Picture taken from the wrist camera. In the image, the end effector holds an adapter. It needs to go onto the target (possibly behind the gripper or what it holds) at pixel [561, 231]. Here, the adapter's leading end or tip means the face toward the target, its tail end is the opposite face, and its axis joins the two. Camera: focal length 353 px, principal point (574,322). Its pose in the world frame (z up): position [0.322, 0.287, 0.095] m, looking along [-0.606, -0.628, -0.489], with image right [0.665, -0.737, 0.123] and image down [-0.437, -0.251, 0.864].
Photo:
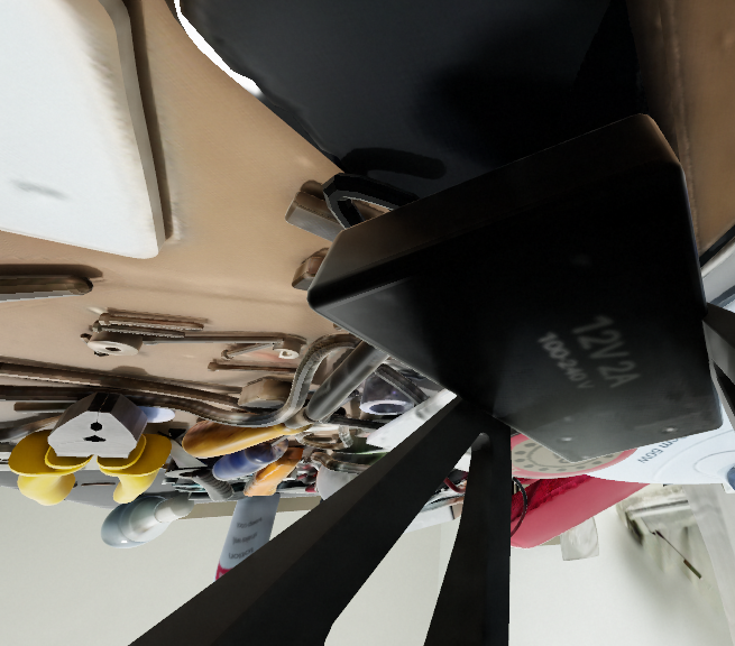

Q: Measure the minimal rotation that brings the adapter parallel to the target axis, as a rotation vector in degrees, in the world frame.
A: [7, -7, 0]
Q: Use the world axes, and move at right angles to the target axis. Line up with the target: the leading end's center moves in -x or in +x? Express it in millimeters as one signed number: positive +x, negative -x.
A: 0
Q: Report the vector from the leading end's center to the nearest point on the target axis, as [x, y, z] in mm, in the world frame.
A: [-0.4, 0.3, 0.0]
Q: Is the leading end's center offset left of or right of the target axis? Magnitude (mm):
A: Right, 1 mm
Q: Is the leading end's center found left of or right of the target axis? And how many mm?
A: Right, 1 mm
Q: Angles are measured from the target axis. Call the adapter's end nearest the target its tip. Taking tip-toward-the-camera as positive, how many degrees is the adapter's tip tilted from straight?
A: -10 degrees
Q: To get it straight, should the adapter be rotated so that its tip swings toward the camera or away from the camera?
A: Toward the camera
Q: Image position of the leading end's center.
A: (576,322)
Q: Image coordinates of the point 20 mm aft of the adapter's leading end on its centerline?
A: (585,388)
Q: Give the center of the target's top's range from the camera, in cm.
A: 11.5 cm
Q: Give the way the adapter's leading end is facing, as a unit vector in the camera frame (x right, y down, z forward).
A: [-0.11, -0.77, 0.63]
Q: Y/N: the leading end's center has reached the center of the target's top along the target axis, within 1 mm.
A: No
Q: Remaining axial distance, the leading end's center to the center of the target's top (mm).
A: 33 mm
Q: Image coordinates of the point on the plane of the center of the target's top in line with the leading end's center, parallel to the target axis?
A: (563,231)
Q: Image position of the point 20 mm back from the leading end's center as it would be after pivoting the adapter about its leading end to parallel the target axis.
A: (586,393)
